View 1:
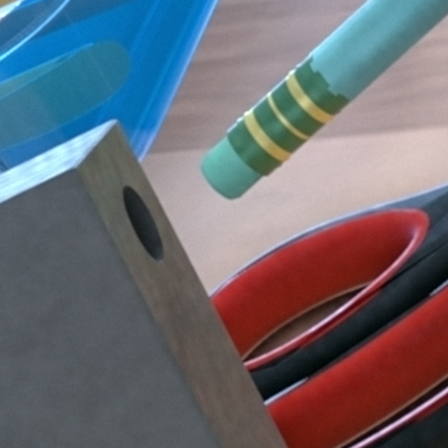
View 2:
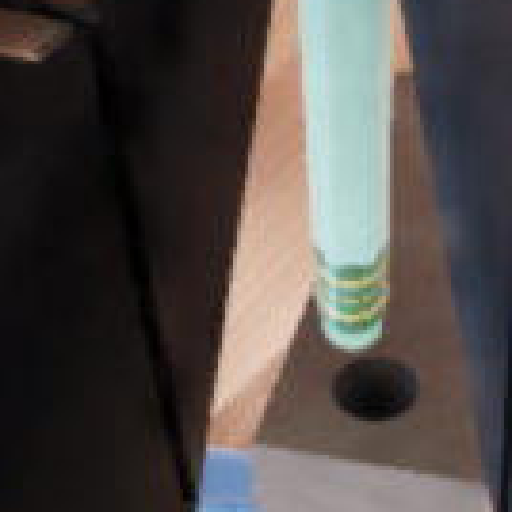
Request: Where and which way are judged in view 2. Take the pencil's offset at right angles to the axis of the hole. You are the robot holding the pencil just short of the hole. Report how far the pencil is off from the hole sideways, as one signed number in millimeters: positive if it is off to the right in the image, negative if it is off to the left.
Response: -2.5 mm
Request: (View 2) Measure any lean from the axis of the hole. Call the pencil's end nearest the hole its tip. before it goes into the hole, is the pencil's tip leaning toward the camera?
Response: no
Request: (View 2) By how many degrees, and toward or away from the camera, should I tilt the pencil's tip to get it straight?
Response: 17.0 degrees, toward the camera.
